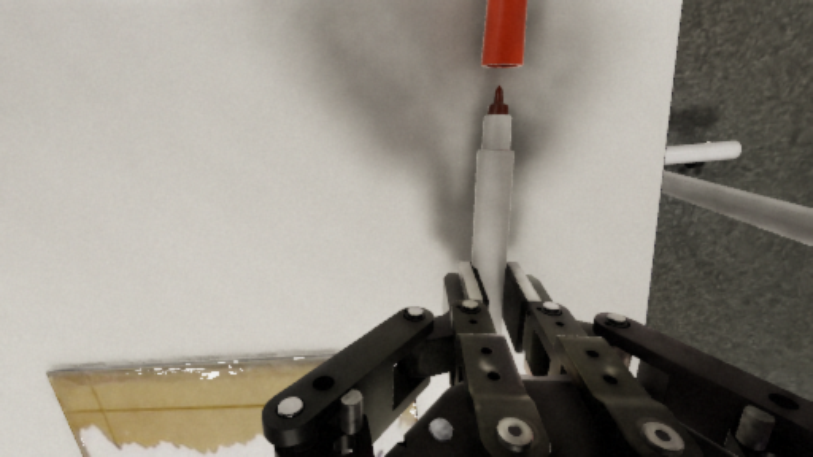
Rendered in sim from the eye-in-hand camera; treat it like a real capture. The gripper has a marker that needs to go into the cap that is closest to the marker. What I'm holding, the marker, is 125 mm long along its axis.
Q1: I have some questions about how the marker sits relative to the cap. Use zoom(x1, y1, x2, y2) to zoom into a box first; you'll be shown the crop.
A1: zoom(410, 10, 570, 170)
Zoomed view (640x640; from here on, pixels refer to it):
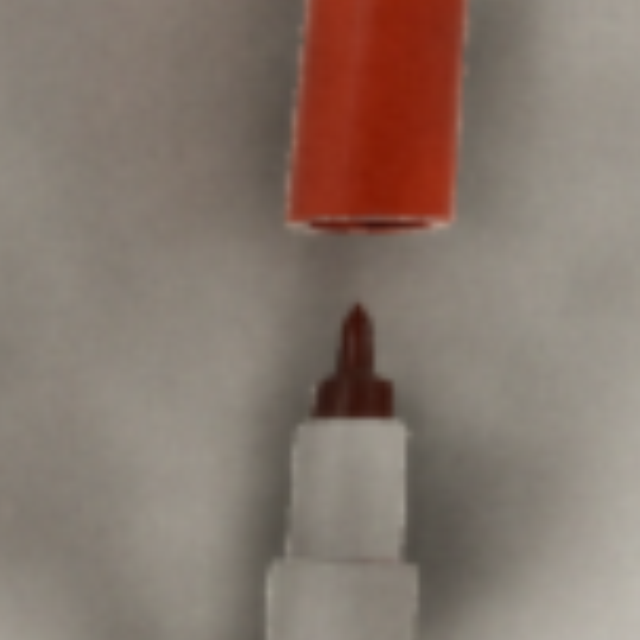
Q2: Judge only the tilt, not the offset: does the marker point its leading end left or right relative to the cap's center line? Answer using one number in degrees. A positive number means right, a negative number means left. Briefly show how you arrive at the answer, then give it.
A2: Leading end at (358, 301)
30 mm back along its center line: (340, 602)
If it were straight, that would be at (334, 599)
The difference has a component of 6.8 px right
At about 9.66 px/mm, that's 6.8 / 9.66 = 0.7 mm
Its tail end leans asin(0.7 / 30) = 1° that way, so its leading end points left
So: -1
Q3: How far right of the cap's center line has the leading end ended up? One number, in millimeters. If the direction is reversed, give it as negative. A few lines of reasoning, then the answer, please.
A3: Leading end at (358, 301), cap at (367, 226)
Gap along the axis ≈ 7.0 mm
Pushed straight in, it lands at (364, 226)
Its miss has a component of 3.0 px left
Scale that way ≈ 10.3 px/mm
Offset = 3.0 / 10.3 = 0.3 mm
So: -0.3
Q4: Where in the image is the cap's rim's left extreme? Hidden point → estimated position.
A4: (306, 227)
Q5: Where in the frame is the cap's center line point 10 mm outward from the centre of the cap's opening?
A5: (358, 332)
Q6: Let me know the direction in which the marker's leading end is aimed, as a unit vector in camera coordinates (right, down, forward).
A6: [0.02, -0.99, -0.17]
